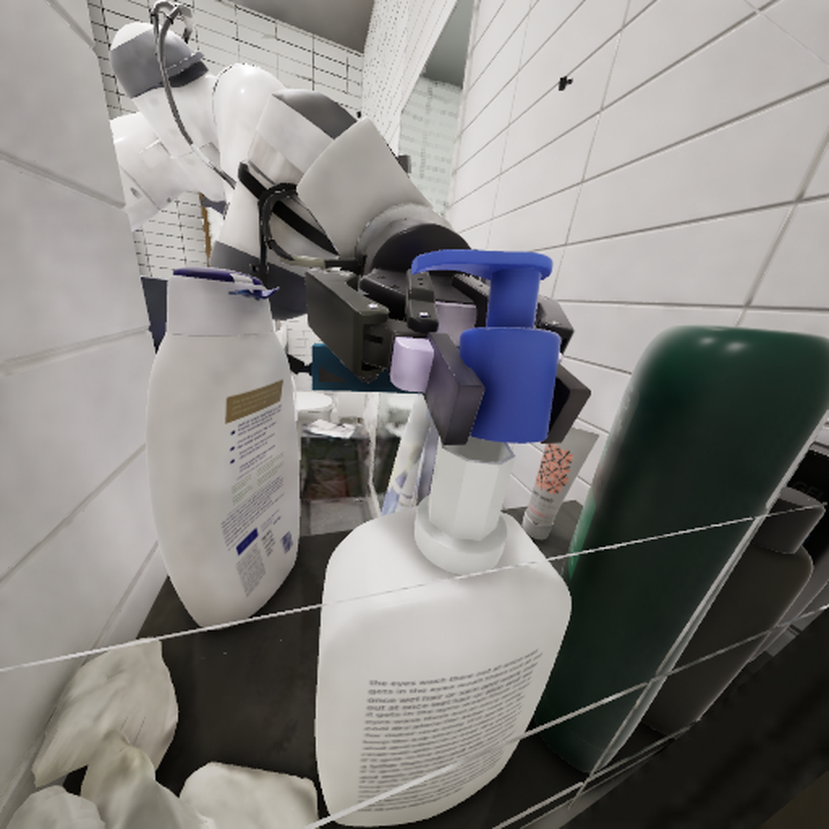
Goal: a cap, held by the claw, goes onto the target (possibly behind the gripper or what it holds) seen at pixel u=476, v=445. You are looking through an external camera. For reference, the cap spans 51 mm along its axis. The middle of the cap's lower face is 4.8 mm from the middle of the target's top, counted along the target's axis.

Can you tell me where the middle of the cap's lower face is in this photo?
[497, 430]

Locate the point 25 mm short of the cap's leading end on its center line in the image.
[506, 353]

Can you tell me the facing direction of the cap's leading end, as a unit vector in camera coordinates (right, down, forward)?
[-0.06, 0.98, 0.20]

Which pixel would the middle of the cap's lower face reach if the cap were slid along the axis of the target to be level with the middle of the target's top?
[494, 443]

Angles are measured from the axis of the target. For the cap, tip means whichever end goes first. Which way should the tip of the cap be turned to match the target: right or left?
Left

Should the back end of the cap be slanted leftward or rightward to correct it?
It should be slanted rightward.

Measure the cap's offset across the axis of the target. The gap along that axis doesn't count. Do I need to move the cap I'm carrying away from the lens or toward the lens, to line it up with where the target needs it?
I need to move it toward the lens.

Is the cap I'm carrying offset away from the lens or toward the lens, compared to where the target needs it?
It's offset away from the lens.

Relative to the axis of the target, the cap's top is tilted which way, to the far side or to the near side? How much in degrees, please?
7.9° to the far side

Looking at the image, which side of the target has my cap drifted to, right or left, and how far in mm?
Right, 5.6 mm
